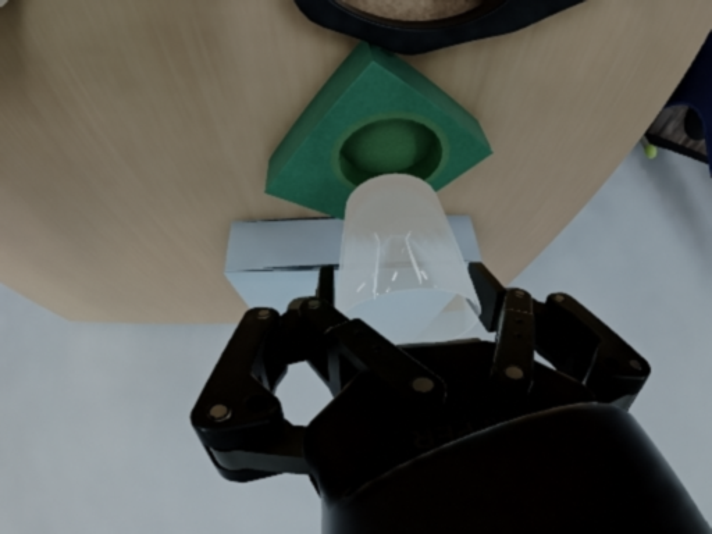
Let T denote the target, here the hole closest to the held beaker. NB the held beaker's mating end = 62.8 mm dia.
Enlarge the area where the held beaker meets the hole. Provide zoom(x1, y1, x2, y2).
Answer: zoom(190, 30, 530, 370)
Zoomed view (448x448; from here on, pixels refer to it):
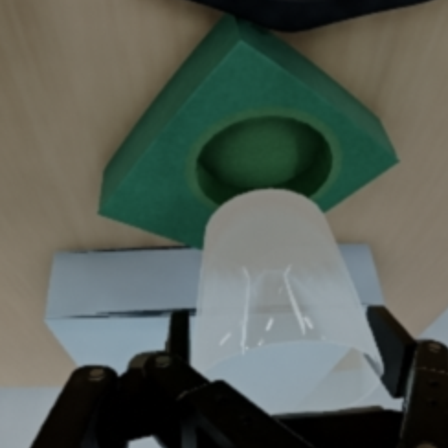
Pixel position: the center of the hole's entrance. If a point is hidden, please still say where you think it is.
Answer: (264, 169)
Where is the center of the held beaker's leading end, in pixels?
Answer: (266, 237)
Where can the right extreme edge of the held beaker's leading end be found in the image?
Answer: (327, 228)
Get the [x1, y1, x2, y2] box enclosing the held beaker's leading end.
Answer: [204, 188, 327, 277]
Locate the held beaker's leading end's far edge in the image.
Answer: (273, 276)
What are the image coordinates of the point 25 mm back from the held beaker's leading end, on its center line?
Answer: (272, 276)
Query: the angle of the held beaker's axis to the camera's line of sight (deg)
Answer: 45.1 degrees
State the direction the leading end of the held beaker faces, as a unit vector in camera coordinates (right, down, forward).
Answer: [-0.03, -0.82, 0.58]
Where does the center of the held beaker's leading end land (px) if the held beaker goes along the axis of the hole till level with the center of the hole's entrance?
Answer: (260, 199)
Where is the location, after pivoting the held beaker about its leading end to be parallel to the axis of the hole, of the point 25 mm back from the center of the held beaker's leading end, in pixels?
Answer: (273, 282)
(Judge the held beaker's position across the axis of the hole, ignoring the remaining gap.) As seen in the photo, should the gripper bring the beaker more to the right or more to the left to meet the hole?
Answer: It should bring it more to the right.
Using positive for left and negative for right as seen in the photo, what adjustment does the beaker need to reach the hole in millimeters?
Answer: -4.7 mm
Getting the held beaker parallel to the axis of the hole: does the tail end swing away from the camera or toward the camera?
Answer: away
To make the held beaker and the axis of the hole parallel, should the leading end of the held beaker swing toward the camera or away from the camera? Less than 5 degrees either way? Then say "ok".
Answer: toward
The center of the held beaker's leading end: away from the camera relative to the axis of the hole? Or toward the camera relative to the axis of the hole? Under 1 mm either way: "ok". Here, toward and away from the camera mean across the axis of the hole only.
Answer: away
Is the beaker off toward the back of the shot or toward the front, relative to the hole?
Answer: Toward the back
